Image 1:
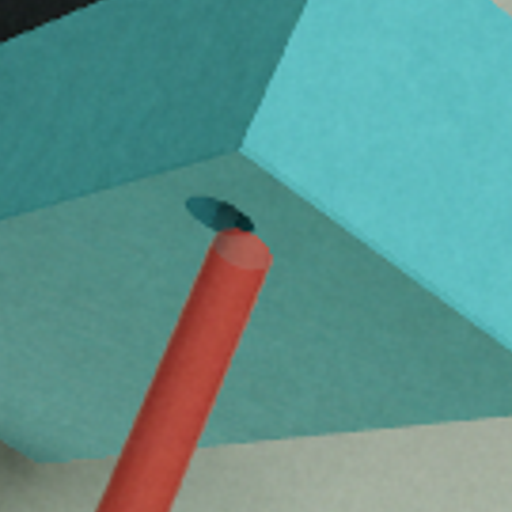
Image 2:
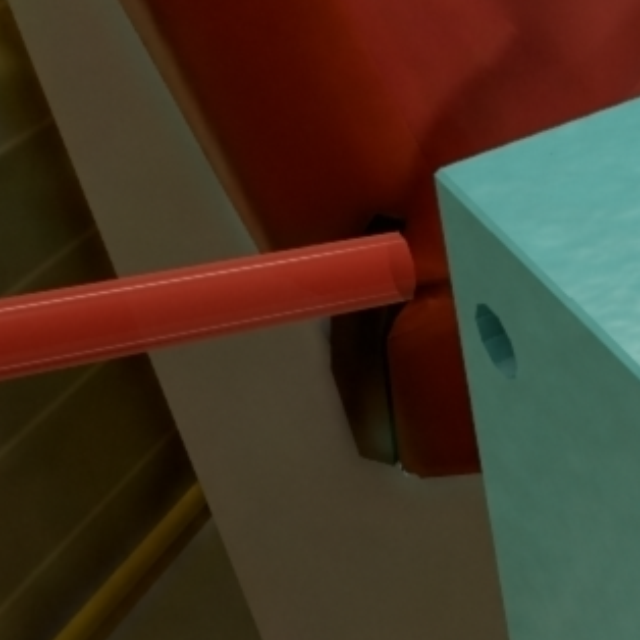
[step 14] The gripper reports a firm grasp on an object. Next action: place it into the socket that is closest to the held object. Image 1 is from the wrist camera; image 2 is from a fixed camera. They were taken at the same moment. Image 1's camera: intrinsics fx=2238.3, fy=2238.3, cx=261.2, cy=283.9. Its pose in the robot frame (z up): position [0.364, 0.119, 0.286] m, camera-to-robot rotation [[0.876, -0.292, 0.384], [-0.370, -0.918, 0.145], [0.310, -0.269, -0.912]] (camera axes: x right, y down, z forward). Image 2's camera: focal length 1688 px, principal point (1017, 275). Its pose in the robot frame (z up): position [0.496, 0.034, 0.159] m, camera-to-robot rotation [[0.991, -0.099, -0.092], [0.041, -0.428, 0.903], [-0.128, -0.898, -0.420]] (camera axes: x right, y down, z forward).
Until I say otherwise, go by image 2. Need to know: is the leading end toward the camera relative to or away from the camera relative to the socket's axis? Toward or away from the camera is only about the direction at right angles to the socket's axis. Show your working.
Image 2: leading end at (401, 266), socket at (496, 341)
Image 1: leading end at (242, 249), socket at (220, 216)
Let g be the gap along the axis, d the offset away from image 2's camera, and s the offset downward in image 2
s ≈ -8.3 mm
In image 2 it looks 4.1 mm out along the axis: 0.95 g + 0.3 d + 0.01 s = 4.1
In image 1 it looks 2.9 mm across the axis (right is positive): -0.97 d + 0.25 s = 2.9
Solving: g = 6.0 mm, d = -5.1 mm
Answer: toward

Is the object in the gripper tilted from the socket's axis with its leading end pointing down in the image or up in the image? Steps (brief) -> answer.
Leading end at (401, 266)
20 mm back along its center line: (118, 318)
If it were straight, that would be at (133, 369)
The difference has a component of 53.0 px up in the image
At about 14.43 px/mm, that's 53.0 / 14.43 = 3.7 mm
Its back end leans asin(3.7 / 20) = 11° that way, so its leading end points down in the image
Answer: down

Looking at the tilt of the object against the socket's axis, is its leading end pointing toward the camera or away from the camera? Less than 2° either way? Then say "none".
away
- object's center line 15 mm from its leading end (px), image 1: (183, 389)
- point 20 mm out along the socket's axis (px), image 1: (132, 408)
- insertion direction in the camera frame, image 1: [0.37, -0.85, 0.38]
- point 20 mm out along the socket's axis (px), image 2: (254, 444)
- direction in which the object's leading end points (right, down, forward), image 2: [0.76, -0.18, 0.62]
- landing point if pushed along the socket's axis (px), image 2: (473, 238)
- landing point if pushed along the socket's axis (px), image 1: (268, 191)

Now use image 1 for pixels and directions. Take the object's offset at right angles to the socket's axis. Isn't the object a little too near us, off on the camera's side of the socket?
Yes

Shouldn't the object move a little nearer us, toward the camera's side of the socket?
No
